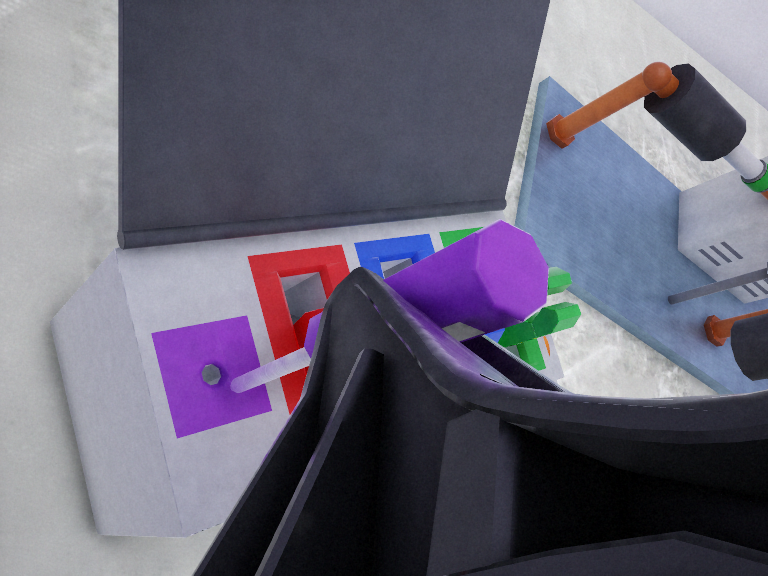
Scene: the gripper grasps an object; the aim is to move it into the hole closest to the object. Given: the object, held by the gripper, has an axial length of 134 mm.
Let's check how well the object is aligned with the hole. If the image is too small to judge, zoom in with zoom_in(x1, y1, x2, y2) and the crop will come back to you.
zoom_in(190, 340, 290, 440)
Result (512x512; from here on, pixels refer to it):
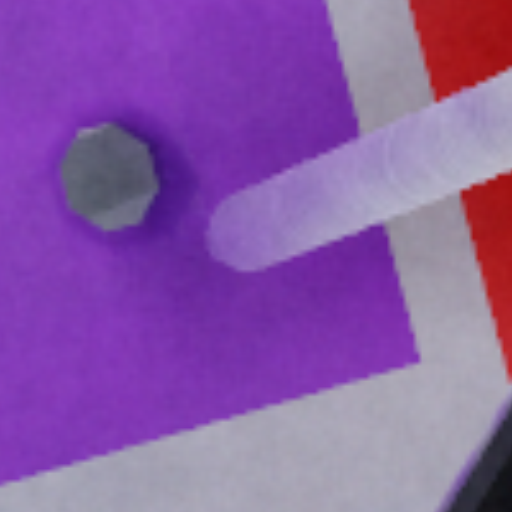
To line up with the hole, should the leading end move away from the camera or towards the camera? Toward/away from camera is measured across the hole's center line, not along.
Towards
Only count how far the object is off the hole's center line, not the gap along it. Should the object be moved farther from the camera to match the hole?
No
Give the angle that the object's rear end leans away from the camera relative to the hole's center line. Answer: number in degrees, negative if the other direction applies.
-3
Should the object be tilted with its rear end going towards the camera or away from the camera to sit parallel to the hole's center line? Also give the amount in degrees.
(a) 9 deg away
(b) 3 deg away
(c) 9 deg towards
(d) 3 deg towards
b
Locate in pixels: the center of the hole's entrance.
(122, 171)
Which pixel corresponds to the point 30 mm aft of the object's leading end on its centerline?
(411, 162)
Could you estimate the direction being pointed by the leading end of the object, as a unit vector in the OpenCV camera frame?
[-0.53, 0.27, 0.80]
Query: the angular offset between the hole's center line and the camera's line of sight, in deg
24 deg
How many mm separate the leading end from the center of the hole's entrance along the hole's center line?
3 mm
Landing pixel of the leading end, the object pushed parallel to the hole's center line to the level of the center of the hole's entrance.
(208, 247)
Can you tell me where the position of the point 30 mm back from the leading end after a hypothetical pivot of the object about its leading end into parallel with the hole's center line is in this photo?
(440, 159)
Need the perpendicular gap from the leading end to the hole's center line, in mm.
8 mm
